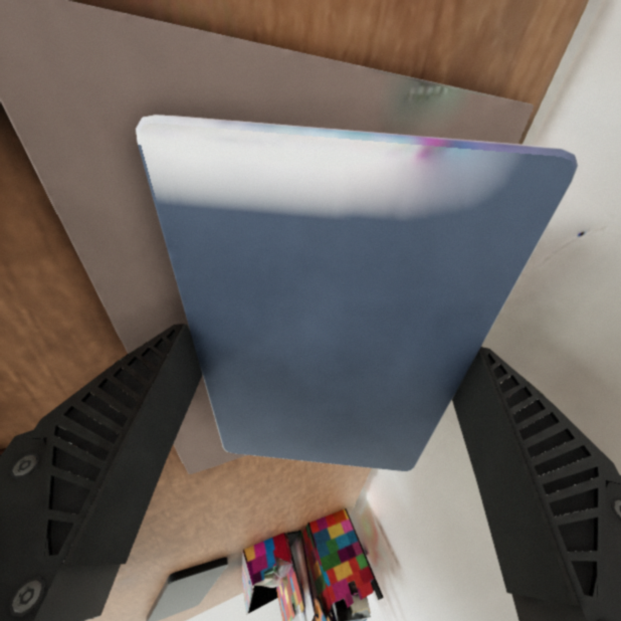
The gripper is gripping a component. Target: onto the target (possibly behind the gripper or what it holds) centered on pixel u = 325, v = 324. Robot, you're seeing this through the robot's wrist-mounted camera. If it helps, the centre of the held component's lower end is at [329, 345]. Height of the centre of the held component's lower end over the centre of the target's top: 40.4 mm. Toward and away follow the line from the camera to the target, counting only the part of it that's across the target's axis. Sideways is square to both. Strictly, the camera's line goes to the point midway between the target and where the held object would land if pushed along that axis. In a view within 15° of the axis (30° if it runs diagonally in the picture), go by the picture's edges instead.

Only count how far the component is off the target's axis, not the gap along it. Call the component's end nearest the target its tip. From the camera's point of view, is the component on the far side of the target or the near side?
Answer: The near side
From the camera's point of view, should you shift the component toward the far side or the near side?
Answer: The far side
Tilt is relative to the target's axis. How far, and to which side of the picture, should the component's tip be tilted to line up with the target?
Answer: 22° to the left
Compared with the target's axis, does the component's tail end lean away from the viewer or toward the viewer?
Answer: Toward
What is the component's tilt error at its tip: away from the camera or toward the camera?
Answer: The tip is off by 14° away from the camera.
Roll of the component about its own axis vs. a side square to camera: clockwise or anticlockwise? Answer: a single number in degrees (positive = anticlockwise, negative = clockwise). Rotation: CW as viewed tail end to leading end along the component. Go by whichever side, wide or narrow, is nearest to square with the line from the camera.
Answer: -2
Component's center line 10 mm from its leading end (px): [328, 362]
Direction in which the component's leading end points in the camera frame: [0.07, -0.59, 0.81]
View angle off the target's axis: 45°
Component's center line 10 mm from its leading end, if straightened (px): [339, 361]
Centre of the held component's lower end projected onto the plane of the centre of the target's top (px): [299, 297]
